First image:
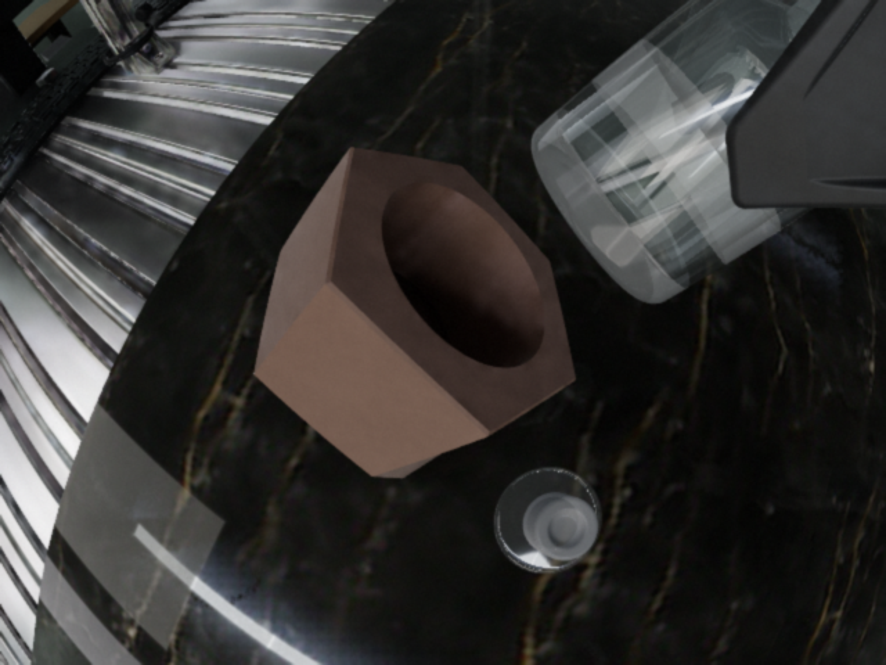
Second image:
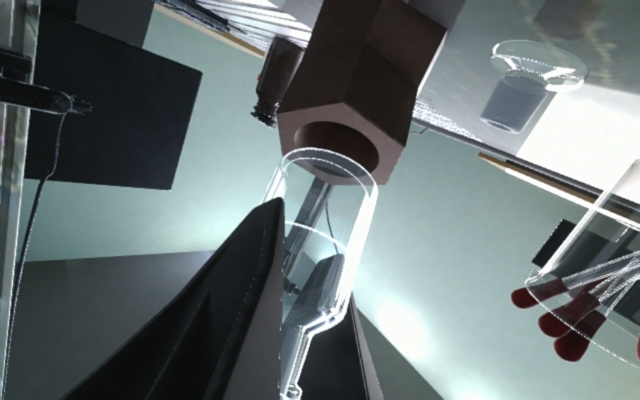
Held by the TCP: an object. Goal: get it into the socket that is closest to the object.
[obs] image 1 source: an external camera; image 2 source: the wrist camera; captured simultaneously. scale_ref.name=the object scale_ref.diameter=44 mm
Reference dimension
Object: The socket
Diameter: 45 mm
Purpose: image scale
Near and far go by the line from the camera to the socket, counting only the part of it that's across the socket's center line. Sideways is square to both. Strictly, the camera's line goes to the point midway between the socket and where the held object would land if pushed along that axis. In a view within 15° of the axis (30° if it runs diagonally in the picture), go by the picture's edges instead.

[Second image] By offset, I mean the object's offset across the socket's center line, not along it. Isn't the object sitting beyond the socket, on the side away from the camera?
No
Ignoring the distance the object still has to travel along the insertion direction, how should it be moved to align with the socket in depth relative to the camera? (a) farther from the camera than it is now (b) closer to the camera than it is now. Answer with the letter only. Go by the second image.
a
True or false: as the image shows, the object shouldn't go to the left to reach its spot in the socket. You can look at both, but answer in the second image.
False
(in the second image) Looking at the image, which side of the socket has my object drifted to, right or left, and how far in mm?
Right, 1.0 mm
